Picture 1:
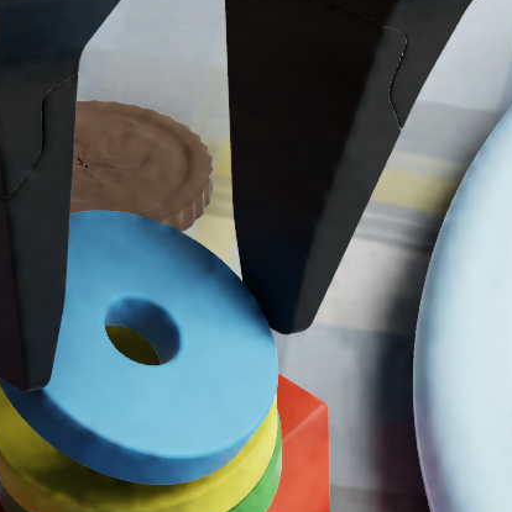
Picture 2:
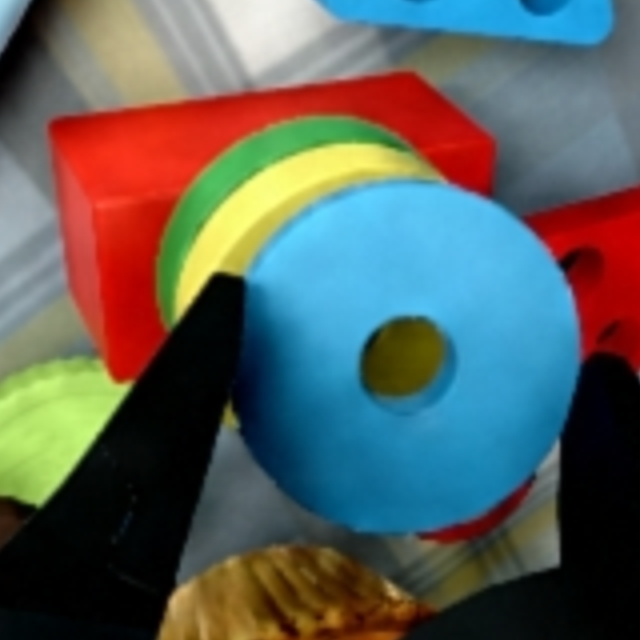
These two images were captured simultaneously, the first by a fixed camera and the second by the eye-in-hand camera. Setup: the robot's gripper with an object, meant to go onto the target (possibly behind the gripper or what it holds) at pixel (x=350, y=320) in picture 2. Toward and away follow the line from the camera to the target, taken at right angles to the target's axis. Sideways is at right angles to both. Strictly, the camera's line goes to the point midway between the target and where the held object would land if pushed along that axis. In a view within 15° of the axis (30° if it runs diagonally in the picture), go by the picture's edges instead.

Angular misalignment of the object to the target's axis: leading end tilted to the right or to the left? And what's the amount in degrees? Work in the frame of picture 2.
0°
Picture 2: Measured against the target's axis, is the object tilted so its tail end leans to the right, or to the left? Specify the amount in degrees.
0°
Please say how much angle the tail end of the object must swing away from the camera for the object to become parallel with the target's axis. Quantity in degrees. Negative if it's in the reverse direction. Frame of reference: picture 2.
26
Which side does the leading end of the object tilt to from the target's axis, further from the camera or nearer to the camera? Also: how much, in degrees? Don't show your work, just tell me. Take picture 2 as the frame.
26° further
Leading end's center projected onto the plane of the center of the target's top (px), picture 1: [125, 407]
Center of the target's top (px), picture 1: [129, 396]
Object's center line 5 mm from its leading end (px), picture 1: [135, 341]
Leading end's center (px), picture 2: [397, 351]
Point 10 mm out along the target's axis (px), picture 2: [381, 359]
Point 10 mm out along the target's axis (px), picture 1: [126, 351]
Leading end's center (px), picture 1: [122, 360]
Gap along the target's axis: 10.5 mm
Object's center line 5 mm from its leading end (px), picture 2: [404, 360]
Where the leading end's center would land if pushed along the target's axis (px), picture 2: [364, 310]
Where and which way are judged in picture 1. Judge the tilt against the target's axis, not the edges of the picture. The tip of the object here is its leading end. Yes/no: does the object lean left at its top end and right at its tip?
no
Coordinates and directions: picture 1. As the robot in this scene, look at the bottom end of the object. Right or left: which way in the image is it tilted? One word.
left
